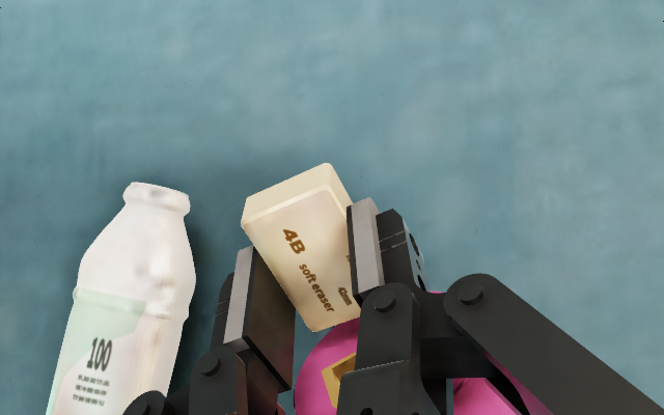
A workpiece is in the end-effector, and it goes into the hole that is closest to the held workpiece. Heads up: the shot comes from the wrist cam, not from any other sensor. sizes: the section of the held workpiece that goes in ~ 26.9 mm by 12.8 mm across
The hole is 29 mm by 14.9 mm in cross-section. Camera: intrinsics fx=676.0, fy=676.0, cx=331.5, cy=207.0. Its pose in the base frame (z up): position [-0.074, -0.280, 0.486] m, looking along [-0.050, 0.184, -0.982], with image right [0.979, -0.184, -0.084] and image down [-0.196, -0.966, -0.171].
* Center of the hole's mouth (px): (383,357)
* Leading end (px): (354,307)
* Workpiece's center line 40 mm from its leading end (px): (288,203)
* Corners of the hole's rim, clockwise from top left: (331,368), (421,318), (439,346), (342,400)
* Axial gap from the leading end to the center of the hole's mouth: 6.2 mm
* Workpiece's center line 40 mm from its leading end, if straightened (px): (290,197)
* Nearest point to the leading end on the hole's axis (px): (373,341)
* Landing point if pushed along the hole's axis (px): (363,322)

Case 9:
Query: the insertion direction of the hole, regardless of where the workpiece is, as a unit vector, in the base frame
[0.26, -0.79, -0.56]

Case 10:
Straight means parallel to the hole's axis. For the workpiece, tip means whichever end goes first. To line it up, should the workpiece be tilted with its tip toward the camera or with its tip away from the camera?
Tilt it 4° with its tip toward the camera.

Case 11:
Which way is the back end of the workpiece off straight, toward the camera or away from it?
Toward the camera, by 4°.

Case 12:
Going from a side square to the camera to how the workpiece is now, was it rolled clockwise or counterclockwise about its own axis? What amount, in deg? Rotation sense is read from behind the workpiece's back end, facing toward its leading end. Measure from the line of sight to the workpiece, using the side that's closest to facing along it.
Clockwise, 20°

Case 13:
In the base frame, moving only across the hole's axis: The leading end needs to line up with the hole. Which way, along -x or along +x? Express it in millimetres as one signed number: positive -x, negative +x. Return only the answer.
-4.2

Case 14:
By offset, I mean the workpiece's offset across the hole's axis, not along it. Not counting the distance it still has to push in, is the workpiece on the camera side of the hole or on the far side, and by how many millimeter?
On the far side, 20.0 mm.

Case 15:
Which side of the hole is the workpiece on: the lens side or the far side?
the far side

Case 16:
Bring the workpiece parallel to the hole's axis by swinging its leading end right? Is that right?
No

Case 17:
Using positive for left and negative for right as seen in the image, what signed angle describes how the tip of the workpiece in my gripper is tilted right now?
-2°

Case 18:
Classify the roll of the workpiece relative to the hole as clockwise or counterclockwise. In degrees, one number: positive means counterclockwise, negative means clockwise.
-16

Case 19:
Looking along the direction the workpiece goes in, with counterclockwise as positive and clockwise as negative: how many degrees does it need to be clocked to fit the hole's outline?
16°

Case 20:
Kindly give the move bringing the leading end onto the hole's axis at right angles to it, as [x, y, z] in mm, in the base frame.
[4.2, -10.4, 16.6]
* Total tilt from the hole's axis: 5°
